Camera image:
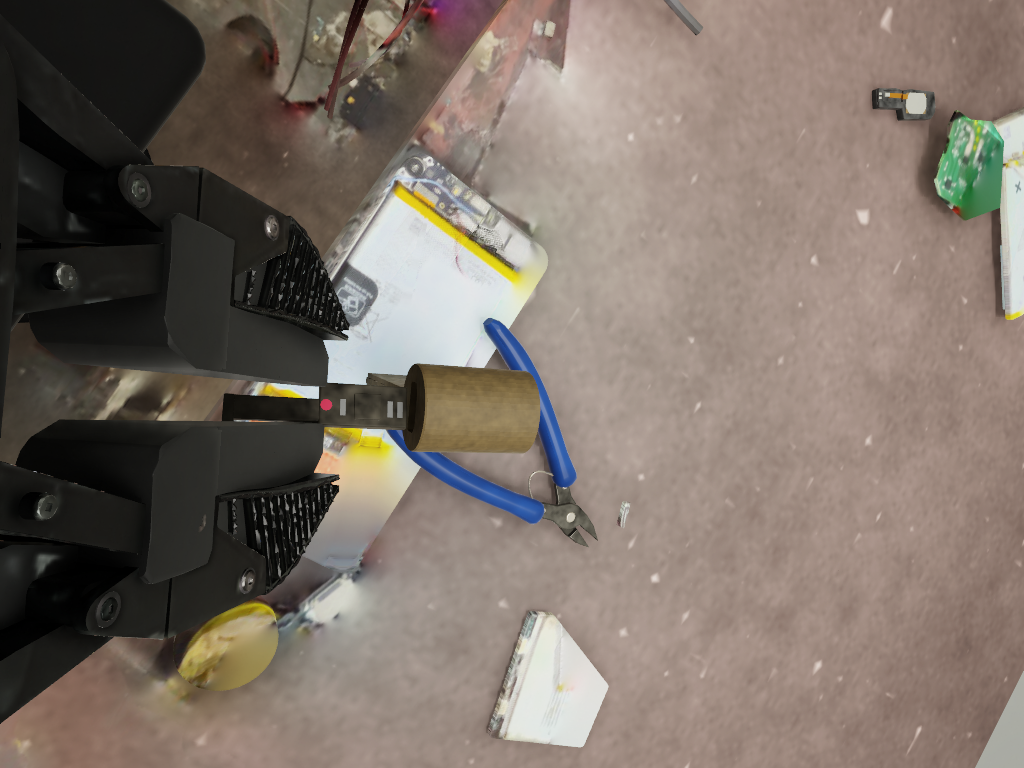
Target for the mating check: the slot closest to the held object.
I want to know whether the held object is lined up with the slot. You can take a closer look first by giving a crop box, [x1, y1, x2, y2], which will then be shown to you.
[250, 330, 460, 540]
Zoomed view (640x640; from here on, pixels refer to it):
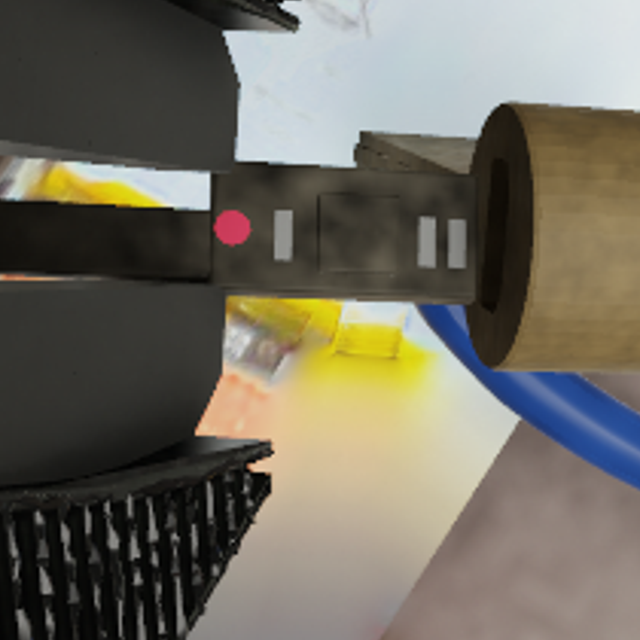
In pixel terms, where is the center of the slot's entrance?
[495, 235]
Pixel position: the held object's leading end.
[474, 239]
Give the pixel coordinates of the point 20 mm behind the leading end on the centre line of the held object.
[272, 229]
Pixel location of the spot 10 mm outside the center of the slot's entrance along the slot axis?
[398, 231]
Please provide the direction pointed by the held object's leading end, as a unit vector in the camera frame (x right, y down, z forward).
[0.94, 0.06, 0.34]
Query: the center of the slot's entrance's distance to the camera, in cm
21.4 cm
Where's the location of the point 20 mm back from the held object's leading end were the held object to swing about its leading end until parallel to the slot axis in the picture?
[274, 231]
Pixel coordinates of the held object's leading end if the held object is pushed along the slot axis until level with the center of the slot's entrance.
[495, 240]
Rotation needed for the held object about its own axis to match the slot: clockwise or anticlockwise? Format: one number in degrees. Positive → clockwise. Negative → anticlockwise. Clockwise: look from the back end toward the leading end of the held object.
23
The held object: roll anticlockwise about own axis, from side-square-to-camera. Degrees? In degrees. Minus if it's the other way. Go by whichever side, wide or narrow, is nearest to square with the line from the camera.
14
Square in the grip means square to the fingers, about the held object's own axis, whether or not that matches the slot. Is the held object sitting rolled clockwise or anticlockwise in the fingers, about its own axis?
anticlockwise
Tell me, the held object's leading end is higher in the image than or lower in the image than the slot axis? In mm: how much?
1 mm lower
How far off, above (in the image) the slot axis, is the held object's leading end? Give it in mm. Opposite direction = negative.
-1
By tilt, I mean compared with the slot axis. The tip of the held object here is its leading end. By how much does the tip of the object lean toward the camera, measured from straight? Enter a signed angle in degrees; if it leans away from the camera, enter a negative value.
4°
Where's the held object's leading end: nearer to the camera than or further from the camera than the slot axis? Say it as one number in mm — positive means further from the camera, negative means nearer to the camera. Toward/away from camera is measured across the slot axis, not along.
0
